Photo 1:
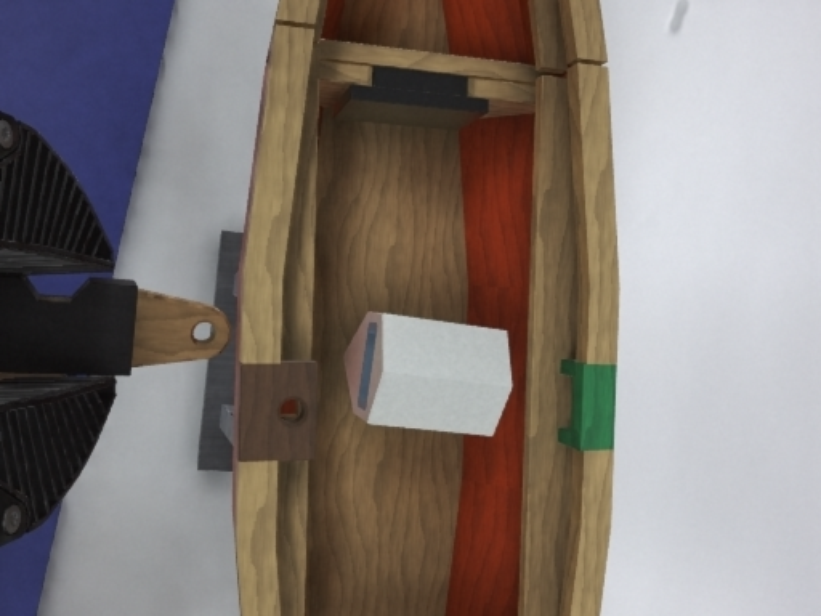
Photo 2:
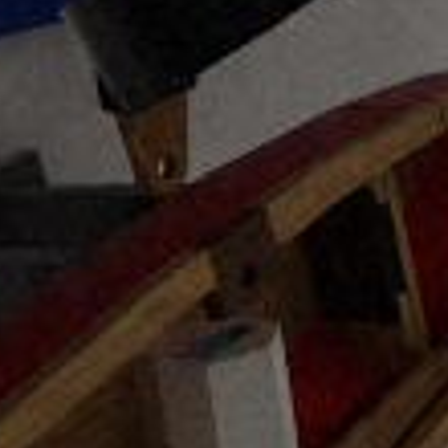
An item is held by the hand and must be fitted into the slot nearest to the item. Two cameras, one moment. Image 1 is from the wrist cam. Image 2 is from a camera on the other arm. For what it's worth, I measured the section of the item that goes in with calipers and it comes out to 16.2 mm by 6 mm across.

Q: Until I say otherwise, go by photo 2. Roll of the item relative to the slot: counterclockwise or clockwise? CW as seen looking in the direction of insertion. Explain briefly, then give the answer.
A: Across its leading end, its midline runs from [151, 200] to [178, 187]
Matched to the slot, that would run from [153, 200] to [176, 186]
So it's rolled about 9° clockwise
=> Clockwise
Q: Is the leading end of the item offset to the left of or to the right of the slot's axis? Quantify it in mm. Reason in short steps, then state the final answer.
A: Leading end at [165, 193], slot at [218, 341]
Gap along the axis ≈ 34.8 mm
Pushed straight in, it lands at [190, 332]
Its miss has a component of 25.3 px left
Scale that way ≈ 4.18 px/mm
Offset = 25.3 / 4.18 = 6.1 mm
=> Left, 6.1 mm
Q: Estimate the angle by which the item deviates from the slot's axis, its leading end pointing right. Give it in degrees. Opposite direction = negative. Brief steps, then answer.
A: Leading end at [165, 193]
20 mm back along its center line: [152, 113]
If it were straight, that would be at [148, 111]
The difference has a component of 3.5 px right
At about 4.26 px/mm, that's 3.5 / 4.26 = 0.8 mm
Its back end leans asin(0.8 / 20) = 2° that way, so its leading end points left
=> -2
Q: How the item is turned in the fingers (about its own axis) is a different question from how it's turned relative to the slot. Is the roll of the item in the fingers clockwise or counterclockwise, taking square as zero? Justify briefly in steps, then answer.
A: Across its leading end, its midline runs from [151, 200] to [178, 187]
Square in the fingers, that would run from [154, 200] to [176, 186]
So it's rolled about 12° clockwise
=> Clockwise
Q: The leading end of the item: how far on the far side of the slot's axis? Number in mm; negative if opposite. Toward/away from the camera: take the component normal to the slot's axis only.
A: 10.4
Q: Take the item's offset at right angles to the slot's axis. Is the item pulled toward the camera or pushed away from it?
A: pushed
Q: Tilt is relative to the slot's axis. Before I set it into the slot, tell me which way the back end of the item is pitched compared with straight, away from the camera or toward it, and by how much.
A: Toward the camera by 8°
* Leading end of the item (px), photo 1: [229, 332]
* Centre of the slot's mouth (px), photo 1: [367, 365]
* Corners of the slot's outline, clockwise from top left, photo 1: [368, 329], [376, 331], [366, 402], [358, 398]
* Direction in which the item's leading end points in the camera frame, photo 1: [0.91, 0.06, 0.40]
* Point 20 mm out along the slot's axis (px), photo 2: [204, 260]
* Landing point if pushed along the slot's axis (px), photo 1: [359, 349]
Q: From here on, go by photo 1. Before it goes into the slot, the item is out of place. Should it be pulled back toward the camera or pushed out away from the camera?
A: Pulled back
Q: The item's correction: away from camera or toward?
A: Toward the camera.
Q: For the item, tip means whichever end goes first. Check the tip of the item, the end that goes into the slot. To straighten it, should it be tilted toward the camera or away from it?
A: Toward the camera
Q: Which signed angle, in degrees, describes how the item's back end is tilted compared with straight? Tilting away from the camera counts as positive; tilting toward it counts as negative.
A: -7°
